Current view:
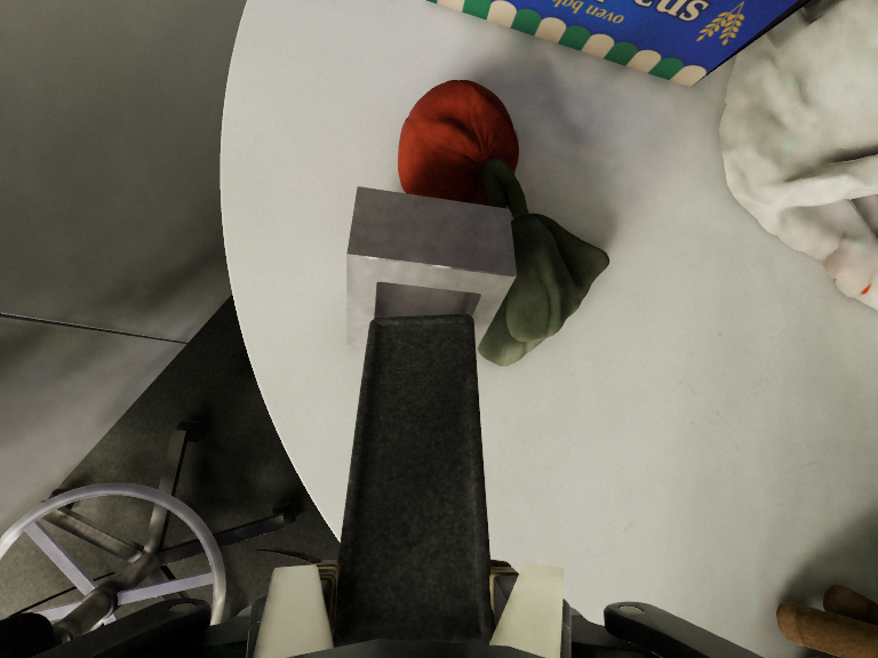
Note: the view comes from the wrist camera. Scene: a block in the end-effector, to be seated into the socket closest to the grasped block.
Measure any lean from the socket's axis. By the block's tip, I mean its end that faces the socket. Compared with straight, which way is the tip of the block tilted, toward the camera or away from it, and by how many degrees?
Away from the camera, 8°
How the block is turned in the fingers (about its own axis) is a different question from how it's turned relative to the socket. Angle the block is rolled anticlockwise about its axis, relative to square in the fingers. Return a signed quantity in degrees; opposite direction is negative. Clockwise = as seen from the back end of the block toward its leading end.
6
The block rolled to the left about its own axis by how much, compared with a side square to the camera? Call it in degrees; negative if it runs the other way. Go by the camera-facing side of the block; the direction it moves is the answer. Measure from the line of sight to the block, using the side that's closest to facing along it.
6
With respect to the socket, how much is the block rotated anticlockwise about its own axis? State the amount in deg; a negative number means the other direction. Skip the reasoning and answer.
14
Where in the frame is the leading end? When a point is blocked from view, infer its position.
(424, 335)
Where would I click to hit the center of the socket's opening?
(425, 307)
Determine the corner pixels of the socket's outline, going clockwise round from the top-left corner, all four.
(376, 281), (483, 293), (466, 329), (373, 320)
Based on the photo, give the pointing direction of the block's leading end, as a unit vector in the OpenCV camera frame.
[0.00, -0.77, 0.63]
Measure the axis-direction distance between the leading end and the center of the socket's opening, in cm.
1.59 cm
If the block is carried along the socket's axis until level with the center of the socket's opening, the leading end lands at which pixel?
(425, 308)
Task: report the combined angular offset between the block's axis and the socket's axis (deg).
8 degrees
